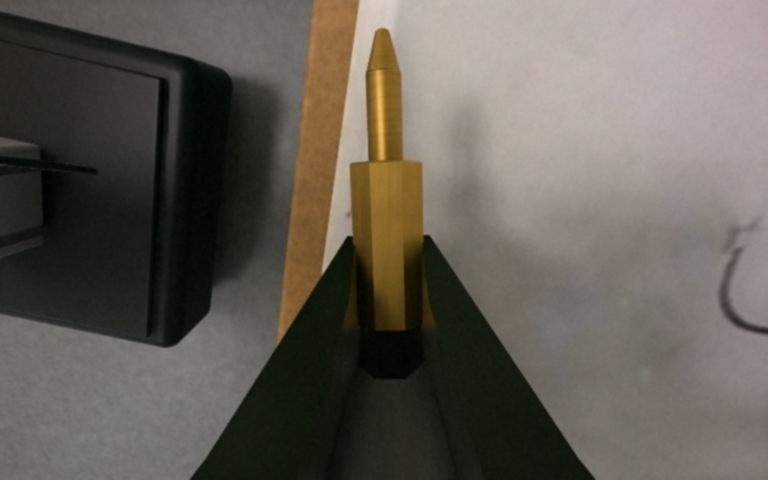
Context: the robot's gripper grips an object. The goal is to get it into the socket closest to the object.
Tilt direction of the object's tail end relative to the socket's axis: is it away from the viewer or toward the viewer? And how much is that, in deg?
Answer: away, 28°

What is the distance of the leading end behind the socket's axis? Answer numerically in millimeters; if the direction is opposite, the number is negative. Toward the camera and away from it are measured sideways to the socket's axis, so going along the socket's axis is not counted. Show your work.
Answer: Leading end at (390, 319), socket at (390, 346)
Gap along the axis ≈ 4.0 mm
Pushed straight in, it lands at (391, 333)
Its miss has a component of 12.8 px away from the viewer
Scale that way ≈ 4.37 px/mm
Offset = 12.8 / 4.37 = 2.9 mm
=> 2.9

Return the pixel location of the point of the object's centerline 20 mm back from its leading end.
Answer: (387, 209)

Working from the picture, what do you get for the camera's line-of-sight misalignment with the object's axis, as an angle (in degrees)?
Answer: 70°

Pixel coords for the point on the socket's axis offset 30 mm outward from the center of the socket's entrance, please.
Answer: (385, 204)

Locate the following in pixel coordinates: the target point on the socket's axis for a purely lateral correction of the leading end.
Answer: (389, 332)

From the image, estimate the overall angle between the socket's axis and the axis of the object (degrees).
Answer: 28°
